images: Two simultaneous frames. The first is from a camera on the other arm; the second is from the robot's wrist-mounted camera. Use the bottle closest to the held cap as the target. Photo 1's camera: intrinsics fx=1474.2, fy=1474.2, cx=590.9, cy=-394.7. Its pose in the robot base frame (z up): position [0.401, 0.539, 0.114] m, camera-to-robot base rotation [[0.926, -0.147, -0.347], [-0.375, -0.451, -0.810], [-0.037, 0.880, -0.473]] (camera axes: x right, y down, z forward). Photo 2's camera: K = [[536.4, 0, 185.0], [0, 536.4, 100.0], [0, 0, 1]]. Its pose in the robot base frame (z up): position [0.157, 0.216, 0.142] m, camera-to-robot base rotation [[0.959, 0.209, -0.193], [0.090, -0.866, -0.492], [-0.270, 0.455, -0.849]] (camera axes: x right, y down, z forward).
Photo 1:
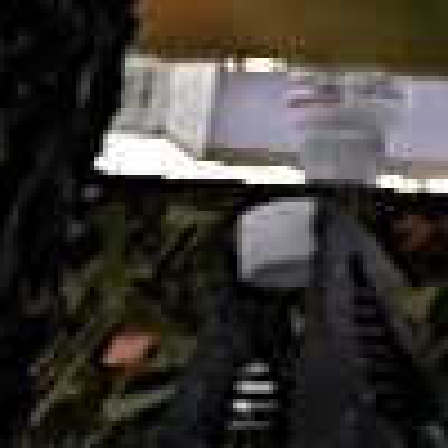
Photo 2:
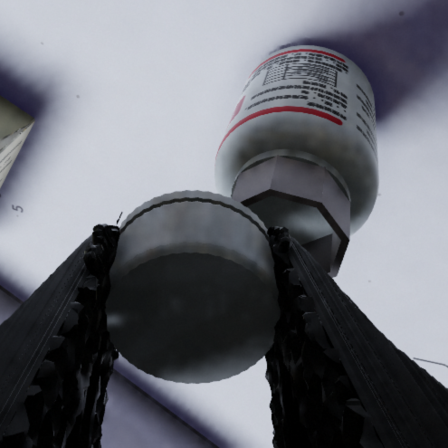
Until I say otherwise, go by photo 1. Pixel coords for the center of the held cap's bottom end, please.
[293, 217]

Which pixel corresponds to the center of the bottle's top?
[340, 184]

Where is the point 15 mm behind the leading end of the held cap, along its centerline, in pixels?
[294, 271]

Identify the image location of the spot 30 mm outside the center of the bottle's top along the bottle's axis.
[327, 298]

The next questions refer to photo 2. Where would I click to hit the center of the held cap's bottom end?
[192, 257]

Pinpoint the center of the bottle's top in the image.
[282, 241]

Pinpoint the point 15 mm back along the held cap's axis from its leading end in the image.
[191, 320]

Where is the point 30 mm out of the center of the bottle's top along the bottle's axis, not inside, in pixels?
[258, 384]

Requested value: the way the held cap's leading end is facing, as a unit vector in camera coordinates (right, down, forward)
[0.03, -0.40, 0.92]

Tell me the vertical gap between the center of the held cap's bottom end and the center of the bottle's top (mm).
9 mm

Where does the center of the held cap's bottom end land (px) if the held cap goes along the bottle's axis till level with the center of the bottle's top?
[204, 226]

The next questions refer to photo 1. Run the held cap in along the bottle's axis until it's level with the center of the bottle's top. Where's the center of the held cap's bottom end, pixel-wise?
[297, 185]

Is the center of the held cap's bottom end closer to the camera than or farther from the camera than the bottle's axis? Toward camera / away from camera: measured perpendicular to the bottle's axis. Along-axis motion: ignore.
Farther

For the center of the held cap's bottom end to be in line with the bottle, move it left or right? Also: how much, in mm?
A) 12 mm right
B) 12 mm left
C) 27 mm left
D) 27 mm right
A

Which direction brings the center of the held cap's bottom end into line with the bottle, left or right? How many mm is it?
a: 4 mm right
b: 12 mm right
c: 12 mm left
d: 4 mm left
b

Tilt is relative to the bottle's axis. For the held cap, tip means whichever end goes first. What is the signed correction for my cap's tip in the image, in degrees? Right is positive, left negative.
8°

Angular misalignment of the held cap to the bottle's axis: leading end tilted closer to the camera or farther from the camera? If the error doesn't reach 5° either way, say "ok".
Farther

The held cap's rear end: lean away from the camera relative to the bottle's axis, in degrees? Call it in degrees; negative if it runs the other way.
-13

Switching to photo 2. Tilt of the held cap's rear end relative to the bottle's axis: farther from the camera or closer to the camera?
Closer

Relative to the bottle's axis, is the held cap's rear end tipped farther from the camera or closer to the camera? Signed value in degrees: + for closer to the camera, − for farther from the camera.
7

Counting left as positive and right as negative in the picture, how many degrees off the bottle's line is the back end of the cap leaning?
-13°

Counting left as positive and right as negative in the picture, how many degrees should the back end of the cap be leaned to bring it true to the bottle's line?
13°
